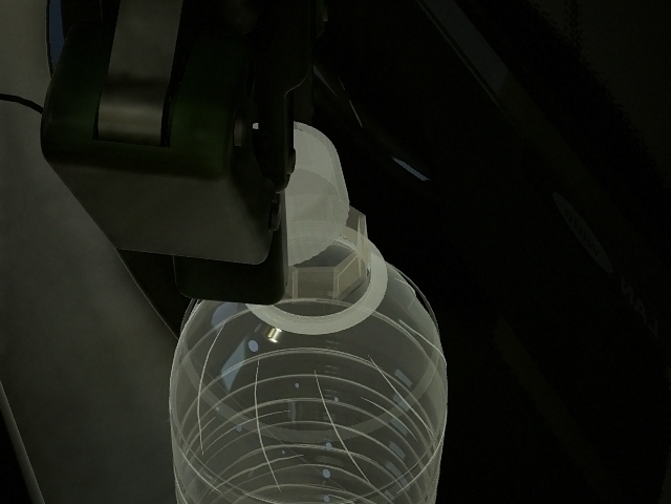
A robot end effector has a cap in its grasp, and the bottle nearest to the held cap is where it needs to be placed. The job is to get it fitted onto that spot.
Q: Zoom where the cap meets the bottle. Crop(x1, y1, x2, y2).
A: crop(150, 30, 440, 320)
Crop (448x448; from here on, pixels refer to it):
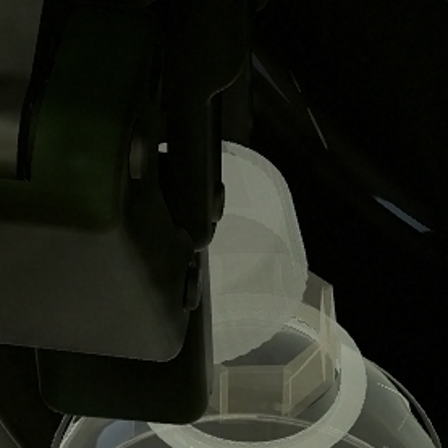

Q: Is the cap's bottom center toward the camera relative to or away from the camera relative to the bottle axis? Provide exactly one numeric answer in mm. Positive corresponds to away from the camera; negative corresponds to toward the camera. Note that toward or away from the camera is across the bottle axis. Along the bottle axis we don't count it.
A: 0

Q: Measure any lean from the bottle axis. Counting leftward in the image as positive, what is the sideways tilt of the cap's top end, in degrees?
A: 10°

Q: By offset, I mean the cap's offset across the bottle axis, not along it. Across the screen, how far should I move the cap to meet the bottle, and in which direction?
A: 7 mm to the right

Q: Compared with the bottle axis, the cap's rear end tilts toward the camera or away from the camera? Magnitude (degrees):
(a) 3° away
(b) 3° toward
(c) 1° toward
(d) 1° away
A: b

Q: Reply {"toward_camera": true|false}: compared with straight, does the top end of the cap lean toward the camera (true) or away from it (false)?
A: {"toward_camera": true}

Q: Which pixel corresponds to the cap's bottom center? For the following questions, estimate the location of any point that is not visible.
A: (199, 283)

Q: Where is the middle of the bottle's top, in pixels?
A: (252, 311)

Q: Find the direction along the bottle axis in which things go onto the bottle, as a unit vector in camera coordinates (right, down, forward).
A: [-0.03, 0.69, 0.73]

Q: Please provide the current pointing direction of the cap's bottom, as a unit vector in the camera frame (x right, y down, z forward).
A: [0.15, 0.64, 0.75]

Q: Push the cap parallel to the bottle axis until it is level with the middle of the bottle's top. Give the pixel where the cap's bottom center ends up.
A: (199, 310)

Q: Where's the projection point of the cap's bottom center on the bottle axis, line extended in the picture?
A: (252, 285)
